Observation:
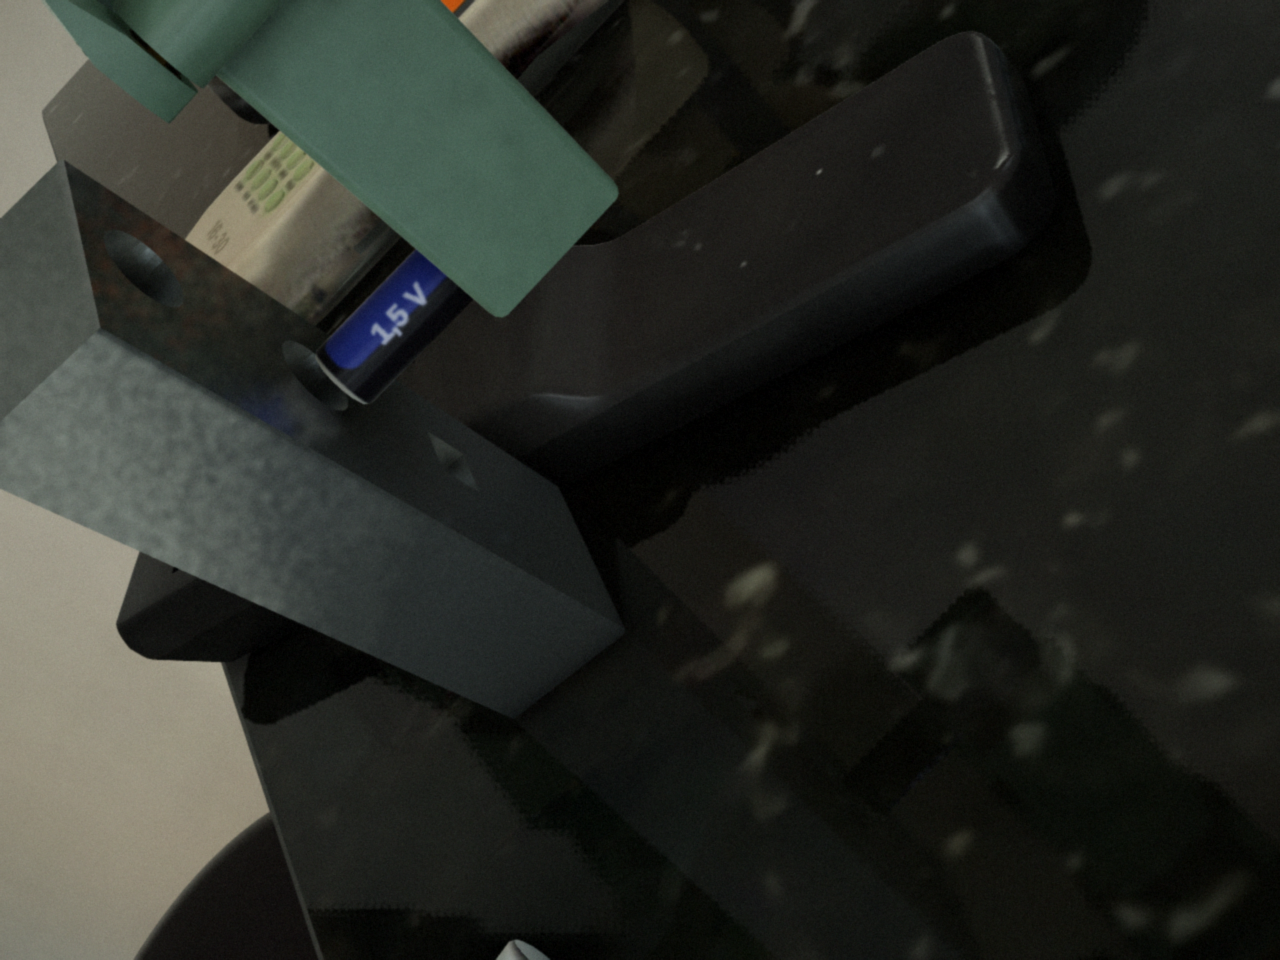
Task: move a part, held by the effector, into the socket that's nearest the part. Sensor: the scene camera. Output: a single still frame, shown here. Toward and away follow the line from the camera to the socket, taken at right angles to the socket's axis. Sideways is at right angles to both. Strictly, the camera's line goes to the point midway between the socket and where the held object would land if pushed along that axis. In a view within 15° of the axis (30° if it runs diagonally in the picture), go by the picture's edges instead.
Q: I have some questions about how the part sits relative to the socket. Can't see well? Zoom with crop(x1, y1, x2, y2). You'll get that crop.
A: crop(210, 240, 510, 540)
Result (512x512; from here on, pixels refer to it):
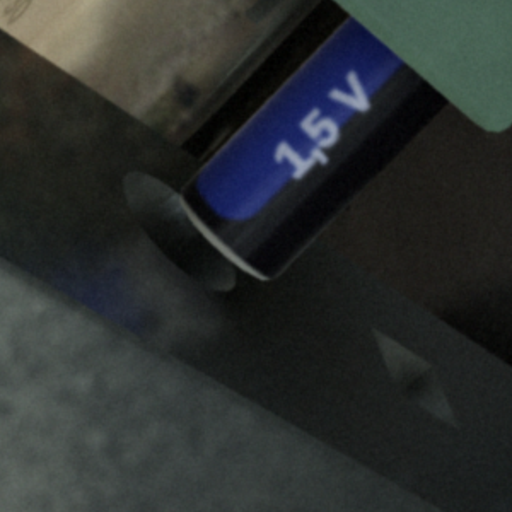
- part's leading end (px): (220, 241)
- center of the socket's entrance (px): (180, 231)
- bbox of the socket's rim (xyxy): [123, 171, 235, 290]
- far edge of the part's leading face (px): (228, 235)
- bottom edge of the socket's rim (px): (232, 288)
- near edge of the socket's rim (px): (159, 249)
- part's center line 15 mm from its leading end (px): (351, 108)
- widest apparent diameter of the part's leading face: 130 px
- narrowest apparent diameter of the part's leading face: 20 px
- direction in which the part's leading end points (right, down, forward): [-0.71, 0.70, 0.06]
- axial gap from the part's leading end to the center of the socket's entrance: 2.7 mm
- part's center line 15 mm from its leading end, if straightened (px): (356, 123)
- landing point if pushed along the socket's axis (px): (197, 262)
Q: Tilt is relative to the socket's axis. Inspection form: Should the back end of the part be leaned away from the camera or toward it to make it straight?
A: The back end should be leaned 11° toward the camera.
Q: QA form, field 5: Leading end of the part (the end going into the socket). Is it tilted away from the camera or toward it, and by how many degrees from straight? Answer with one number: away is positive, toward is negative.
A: -11°
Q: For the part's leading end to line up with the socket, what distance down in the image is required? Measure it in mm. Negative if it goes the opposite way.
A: -2.7
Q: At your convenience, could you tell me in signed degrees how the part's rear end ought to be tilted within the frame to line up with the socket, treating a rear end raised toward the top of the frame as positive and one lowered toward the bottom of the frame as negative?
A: -4°
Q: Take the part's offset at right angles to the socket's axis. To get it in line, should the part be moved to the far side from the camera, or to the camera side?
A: To the far side from the camera, 2.0 mm.
